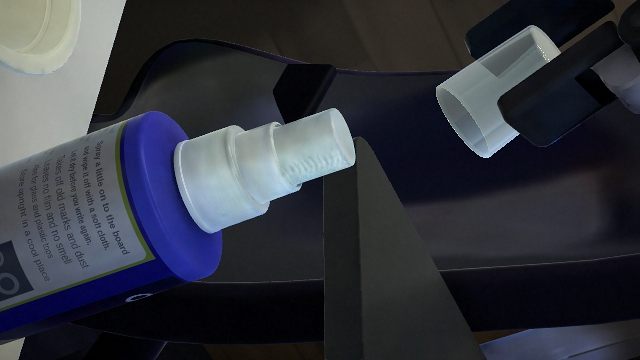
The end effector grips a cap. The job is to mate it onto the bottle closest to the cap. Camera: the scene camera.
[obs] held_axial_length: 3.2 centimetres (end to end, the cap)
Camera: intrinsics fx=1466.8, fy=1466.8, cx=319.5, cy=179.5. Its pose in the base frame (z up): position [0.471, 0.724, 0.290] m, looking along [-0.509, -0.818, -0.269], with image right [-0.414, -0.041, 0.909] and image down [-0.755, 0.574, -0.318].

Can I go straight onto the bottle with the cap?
Not yet. Tilt the cap's back end 16° toward the bottom of the picture and 6° further from the camera, pivoting on its leading end. Move the cap 7.3 mm toward the top of the picture and 2.2 mm nearer to the camera. Then guide it straight on.

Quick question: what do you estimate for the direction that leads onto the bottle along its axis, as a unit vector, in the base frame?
[0.00, 0.00, -1.00]

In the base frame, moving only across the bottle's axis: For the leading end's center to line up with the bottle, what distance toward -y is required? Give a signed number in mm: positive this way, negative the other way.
1.9

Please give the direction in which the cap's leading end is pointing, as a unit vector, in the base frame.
[-0.28, 0.06, -0.96]

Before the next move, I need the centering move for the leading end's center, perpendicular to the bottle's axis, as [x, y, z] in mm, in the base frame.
[7.4, -1.9, 0.0]
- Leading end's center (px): [462, 122]
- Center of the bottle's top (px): [344, 136]
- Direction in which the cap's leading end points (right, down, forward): [-0.76, 0.55, 0.35]
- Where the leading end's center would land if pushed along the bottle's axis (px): [355, 159]
